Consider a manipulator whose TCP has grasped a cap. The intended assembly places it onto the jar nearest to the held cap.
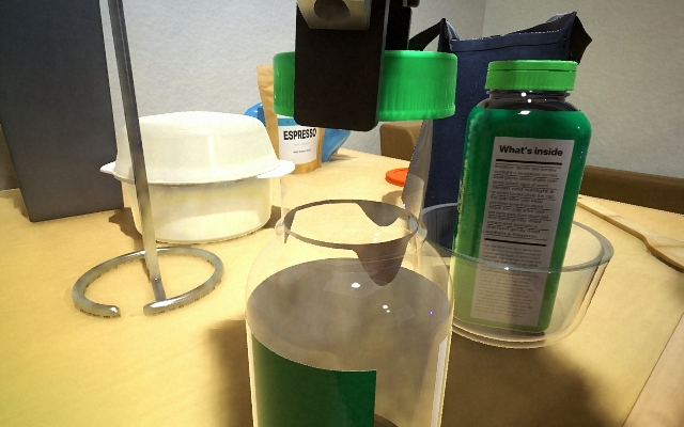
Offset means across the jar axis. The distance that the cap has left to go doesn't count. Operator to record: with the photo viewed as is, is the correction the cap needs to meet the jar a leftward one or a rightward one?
Leftward

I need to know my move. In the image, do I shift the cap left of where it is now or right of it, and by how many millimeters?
Left of it, 3 mm

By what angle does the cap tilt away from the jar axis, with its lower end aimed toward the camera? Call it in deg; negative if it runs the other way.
-1
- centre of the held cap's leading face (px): (362, 111)
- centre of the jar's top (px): (350, 223)
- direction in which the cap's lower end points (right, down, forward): [-0.01, 0.94, 0.34]
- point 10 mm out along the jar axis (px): (351, 197)
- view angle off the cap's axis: 85°
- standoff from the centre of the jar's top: 40 mm
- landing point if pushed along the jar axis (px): (359, 223)
